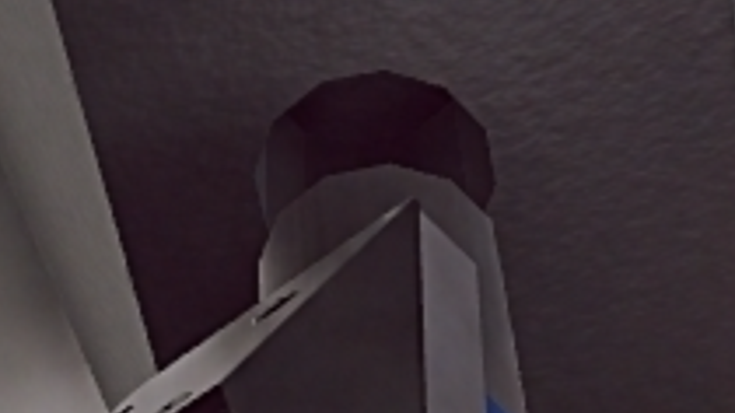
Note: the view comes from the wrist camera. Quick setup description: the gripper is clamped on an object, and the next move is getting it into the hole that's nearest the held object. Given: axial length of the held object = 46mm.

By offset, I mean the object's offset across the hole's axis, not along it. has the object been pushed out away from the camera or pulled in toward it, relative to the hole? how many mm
pushed out away from the camera, 1 mm
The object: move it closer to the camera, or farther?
Closer
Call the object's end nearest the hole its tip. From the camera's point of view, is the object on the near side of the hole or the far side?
The far side.
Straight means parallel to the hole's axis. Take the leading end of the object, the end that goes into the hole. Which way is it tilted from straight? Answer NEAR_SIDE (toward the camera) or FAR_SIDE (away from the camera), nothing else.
NEAR_SIDE
